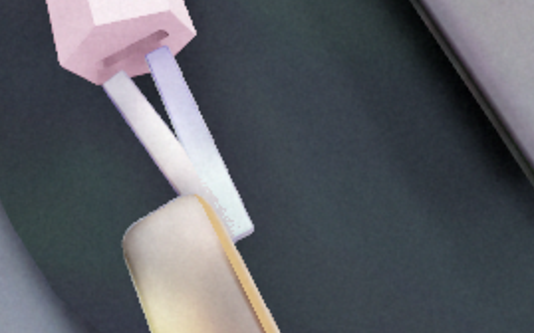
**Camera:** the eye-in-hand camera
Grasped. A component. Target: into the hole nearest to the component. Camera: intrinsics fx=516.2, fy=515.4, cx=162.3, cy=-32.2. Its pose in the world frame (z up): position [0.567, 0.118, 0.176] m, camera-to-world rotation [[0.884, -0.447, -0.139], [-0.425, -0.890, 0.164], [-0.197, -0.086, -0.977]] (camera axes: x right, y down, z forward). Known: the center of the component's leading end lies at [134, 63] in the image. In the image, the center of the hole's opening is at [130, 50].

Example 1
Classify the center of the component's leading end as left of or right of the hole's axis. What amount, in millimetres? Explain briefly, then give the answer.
Leading end at [134, 63], hole at [130, 50]
Gap along the axis ≈ 3.3 mm
Pushed straight in, it lands at [131, 51]
Its miss has a component of 0.0 px left
Scale that way ≈ 4.41 px/mm
Offset = 0.0 / 4.41 = 0.0 mm
=> 0.0 mm
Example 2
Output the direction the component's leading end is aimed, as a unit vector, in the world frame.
[-0.18, 0.83, -0.53]
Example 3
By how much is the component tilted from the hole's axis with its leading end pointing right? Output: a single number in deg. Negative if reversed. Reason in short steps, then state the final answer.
Leading end at [134, 63]
50 mm back along its center line: [249, 295]
If it were straight, that would be at [213, 320]
The difference has a component of 40.7 px right
At about 6.13 px/mm, that's 40.7 / 6.13 = 6.6 mm
Its back end leans asin(6.6 / 50) = 8° that way, so its leading end points left
=> -8
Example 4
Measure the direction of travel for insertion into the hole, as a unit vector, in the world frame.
[0.00, 0.90, -0.44]
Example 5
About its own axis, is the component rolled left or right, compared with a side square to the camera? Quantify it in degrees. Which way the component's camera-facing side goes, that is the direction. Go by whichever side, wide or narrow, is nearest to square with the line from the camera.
3 deg left
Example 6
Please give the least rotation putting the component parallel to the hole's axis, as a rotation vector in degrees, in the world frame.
[7, -4, -9]
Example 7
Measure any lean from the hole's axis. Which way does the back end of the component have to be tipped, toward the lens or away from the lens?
Away from the lens
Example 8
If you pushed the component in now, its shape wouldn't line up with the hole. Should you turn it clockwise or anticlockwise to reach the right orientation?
Turn it anticlockwise.
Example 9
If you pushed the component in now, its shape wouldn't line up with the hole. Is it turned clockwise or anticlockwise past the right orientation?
It's turned clockwise past it.
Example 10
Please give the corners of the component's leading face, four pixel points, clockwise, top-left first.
[98, 78], [166, 41], [169, 48], [103, 85]
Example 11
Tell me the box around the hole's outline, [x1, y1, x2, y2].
[90, 28, 170, 70]
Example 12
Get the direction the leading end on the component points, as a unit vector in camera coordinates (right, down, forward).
[-0.40, -0.61, 0.68]
